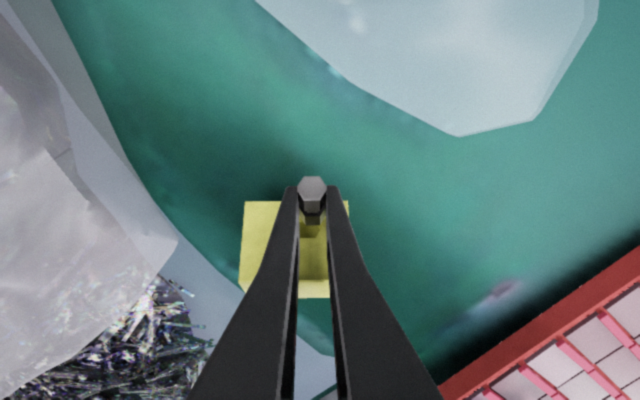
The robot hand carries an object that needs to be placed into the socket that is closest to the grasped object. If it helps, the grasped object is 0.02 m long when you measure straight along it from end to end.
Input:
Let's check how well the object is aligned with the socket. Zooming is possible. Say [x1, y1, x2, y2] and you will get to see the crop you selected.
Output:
[270, 160, 370, 260]
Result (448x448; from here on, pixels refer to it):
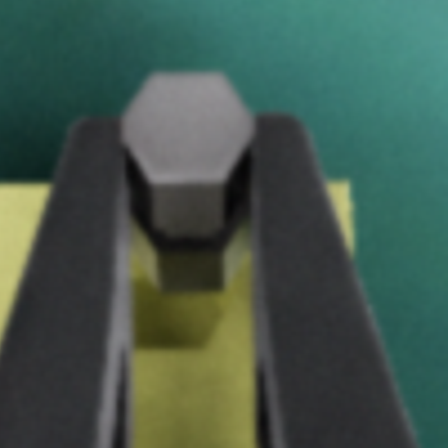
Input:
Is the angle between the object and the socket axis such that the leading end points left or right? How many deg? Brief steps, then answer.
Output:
Leading end at [191, 246]
20 mm back along its center line: [186, 122]
If it were straight, that would be at [190, 124]
The difference has a component of 3.3 px left
At about 14.52 px/mm, that's 3.3 / 14.52 = 0.2 mm
Its tail end leans asin(0.2 / 20) = 1° that way, so its leading end points right
So: right, 1 degree
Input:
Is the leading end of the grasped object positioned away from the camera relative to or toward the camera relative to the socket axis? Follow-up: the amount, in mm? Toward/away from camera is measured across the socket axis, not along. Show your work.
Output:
Leading end at [191, 246], socket at [165, 285]
Gap along the axis ≈ 11.4 mm
Pushed straight in, it lands at [191, 302]
Its miss has a component of 18.1 px toward the camera
Scale that way ≈ 10.79 px/mm
Offset = 18.1 / 10.79 = 1.7 mm
So: toward, 1.7 mm
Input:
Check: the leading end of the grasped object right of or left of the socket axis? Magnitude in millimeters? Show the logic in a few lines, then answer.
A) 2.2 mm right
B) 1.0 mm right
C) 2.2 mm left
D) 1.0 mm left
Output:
Leading end at [191, 246], socket at [165, 285]
Gap along the axis ≈ 11.4 mm
Pushed straight in, it lands at [191, 302]
Its miss has a component of 26.0 px right
Scale that way ≈ 11.72 px/mm
Offset = 26.0 / 11.72 = 2.2 mm
So: A
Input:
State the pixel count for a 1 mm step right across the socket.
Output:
11.7
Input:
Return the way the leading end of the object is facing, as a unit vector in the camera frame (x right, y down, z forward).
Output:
[0.00, 0.46, 0.89]
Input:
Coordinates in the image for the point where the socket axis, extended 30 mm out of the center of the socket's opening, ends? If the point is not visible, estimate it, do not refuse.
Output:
[158, 113]
